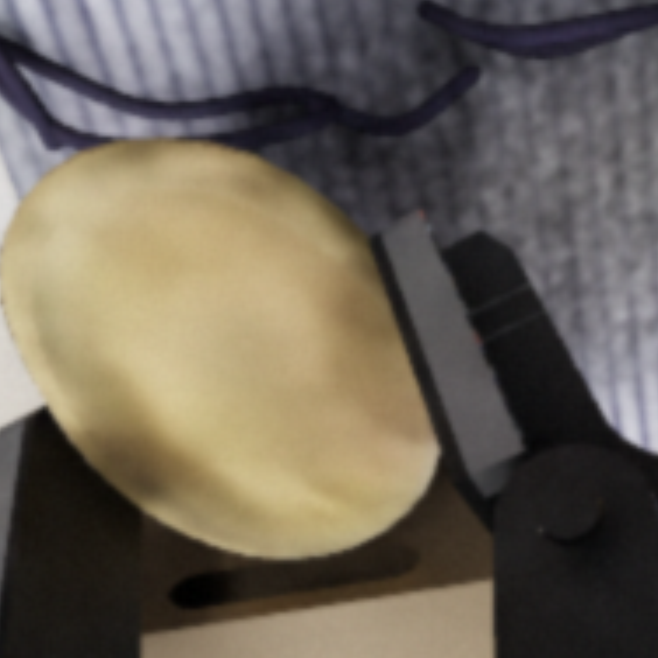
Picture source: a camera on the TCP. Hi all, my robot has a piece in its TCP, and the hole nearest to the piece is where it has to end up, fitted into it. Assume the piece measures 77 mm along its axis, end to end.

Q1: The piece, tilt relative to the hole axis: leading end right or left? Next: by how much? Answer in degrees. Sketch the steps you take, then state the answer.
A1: Leading end at [352, 538]
50 mm back along its center line: [208, 330]
If it were straight, that would be at [310, 238]
The difference has a component of 113.2 px left
At about 7.9 px/mm, that's 113.2 / 7.9 = 14.3 mm
Its back end leans asin(14.3 / 50) = 17° that way, so its leading end points right
So: 17 deg right
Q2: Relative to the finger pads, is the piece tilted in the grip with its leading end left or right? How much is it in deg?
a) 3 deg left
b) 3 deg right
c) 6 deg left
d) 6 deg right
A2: c
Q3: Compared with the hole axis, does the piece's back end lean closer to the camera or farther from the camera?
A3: Closer
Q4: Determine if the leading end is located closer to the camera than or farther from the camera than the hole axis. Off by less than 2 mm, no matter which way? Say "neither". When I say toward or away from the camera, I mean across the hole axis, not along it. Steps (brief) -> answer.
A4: Leading end at [352, 538], hole at [294, 575]
Gap along the axis ≈ 2.4 mm
Pushed straight in, it lands at [354, 550]
Its miss has a component of 14.4 px farther from the camera
Scale that way ≈ 4.33 px/mm
Offset = 14.4 / 4.33 = 3.3 mm
So: Farther
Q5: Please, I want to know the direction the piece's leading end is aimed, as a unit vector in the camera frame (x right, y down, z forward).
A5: [0.36, 0.68, 0.63]
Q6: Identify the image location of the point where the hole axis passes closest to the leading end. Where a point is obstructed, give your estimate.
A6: [292, 563]
